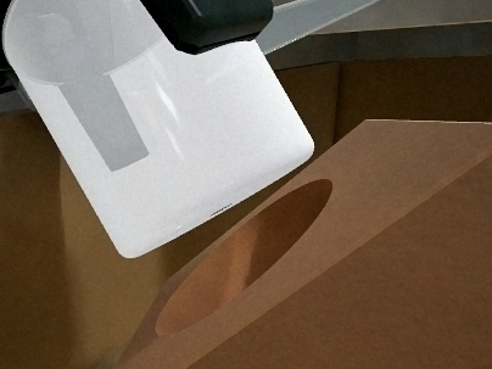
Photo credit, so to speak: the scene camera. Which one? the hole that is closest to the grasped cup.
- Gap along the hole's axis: 9 mm

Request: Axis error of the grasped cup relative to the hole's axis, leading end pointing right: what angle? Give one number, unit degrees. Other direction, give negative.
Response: -12

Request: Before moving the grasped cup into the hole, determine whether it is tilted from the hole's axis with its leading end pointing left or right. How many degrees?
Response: 12 deg left
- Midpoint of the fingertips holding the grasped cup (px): (172, 122)
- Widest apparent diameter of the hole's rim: 231 px
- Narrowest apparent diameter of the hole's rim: 51 px
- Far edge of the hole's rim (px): (227, 238)
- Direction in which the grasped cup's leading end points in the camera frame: [0.49, 0.87, -0.09]
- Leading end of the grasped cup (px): (220, 210)
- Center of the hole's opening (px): (238, 252)
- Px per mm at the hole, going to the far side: 1.0

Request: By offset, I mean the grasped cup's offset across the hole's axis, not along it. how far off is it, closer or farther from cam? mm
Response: closer, 2 mm
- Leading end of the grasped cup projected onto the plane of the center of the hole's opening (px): (250, 244)

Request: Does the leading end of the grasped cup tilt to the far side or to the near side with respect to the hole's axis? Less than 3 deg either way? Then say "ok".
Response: Near side

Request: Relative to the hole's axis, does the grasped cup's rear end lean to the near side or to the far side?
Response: Far side
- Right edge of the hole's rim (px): (323, 178)
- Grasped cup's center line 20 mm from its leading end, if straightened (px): (156, 138)
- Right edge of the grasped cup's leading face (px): (315, 157)
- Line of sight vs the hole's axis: 78 deg
